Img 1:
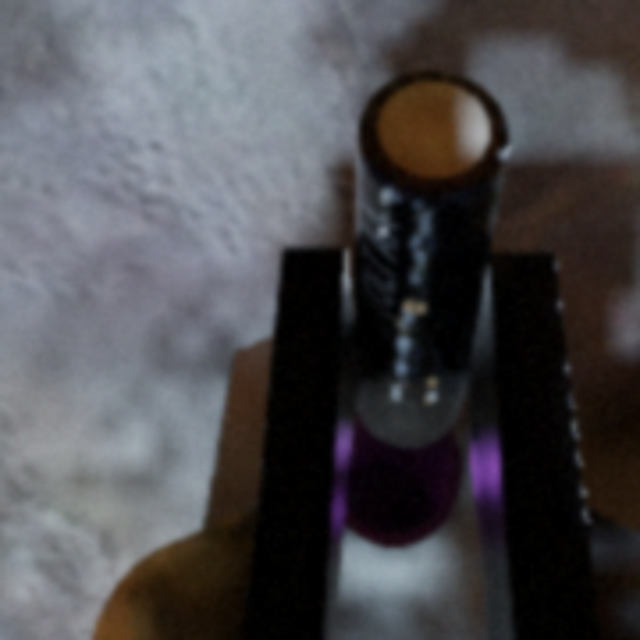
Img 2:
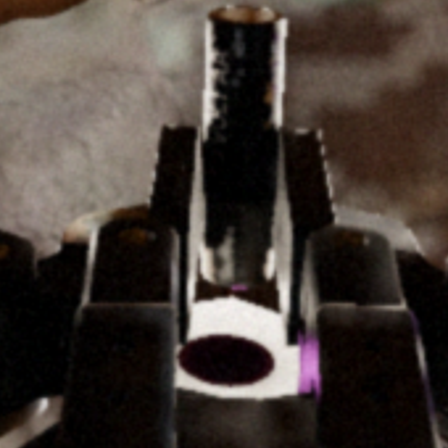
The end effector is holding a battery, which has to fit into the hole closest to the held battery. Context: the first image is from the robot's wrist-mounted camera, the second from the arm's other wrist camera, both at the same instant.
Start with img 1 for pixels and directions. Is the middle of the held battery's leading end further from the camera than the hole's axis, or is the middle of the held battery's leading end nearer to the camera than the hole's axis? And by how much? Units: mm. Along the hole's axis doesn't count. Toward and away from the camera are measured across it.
1.8 mm further

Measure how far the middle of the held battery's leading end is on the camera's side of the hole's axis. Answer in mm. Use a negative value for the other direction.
-1.8

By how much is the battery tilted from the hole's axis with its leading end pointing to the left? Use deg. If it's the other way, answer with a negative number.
-1

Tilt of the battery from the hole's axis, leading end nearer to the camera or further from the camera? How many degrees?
1 degree further

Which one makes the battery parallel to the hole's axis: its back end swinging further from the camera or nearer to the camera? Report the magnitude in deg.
1 degree further

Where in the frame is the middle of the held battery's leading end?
(407, 392)

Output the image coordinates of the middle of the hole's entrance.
(391, 463)

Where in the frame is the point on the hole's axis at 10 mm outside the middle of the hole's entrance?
(398, 430)

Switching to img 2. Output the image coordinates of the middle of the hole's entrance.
(226, 359)

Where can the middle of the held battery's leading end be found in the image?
(236, 277)

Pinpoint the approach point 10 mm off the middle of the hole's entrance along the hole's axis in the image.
(230, 313)

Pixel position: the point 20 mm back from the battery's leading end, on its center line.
(244, 176)

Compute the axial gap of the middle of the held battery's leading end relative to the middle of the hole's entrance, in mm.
16.5

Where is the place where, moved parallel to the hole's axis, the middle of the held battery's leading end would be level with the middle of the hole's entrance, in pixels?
(229, 355)

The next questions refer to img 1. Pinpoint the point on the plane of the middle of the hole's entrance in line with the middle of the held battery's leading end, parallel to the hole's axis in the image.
(395, 450)

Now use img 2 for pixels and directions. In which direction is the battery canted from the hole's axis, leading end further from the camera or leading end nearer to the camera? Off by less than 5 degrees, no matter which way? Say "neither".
neither
